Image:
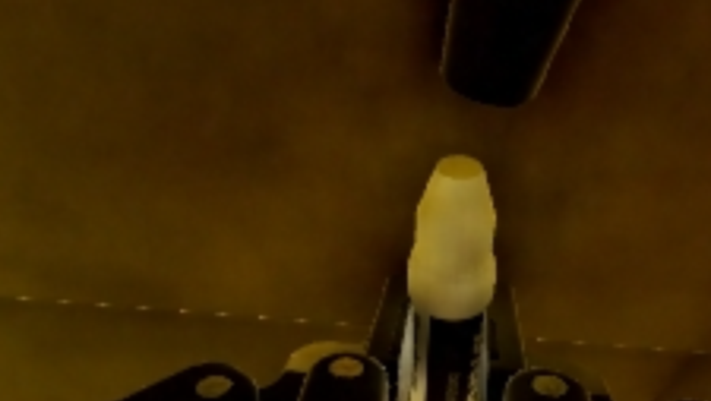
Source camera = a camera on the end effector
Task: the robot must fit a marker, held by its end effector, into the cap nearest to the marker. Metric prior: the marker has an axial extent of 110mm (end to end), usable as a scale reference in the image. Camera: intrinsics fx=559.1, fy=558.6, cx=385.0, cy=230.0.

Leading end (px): [459, 167]
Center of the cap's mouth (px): [487, 81]
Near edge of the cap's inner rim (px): [482, 101]
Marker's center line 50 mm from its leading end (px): [444, 359]
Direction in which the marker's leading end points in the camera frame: [-0.01, -0.80, -0.60]
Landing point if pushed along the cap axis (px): [483, 86]
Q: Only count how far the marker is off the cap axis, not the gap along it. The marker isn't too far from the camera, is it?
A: No, it isn't.
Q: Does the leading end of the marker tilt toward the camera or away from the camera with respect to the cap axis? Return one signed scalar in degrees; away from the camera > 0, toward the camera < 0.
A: +1
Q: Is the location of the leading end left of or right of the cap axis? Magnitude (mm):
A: Left, 0.4 mm
